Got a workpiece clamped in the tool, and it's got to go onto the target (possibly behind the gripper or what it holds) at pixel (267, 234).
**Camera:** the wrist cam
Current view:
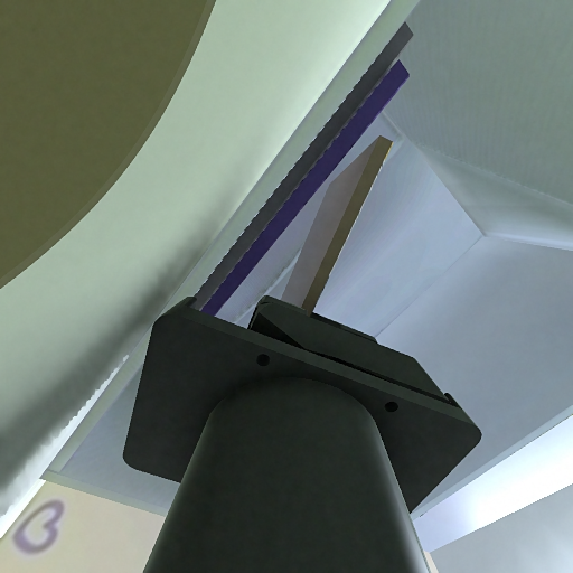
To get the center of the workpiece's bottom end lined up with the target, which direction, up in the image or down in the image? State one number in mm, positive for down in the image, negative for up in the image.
-24.7
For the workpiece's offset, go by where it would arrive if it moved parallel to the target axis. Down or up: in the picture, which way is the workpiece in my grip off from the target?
down
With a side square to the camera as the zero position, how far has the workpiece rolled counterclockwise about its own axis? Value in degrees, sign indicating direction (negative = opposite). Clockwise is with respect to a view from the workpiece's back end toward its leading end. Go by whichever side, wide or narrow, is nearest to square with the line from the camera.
16
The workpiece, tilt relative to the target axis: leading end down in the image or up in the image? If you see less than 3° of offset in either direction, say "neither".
Down
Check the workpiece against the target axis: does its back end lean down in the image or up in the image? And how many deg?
Up, 16°
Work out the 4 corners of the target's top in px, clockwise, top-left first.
[329, 146], [411, 76], [170, 372], [214, 292]
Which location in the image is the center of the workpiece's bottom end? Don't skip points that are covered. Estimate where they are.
[292, 289]
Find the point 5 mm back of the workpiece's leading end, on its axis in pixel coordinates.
[297, 291]
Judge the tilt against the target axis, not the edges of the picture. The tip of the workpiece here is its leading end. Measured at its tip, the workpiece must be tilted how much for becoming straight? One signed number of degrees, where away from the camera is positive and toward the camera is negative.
-11°
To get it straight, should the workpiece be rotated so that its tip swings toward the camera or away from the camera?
Toward the camera
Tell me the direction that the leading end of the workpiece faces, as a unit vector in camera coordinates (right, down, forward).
[-0.93, -0.37, -0.08]
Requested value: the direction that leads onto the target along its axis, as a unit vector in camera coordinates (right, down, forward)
[-0.76, -0.58, -0.29]
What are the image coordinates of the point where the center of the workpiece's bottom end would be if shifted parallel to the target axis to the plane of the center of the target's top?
[250, 257]
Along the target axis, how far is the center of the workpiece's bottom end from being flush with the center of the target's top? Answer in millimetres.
47.3 mm
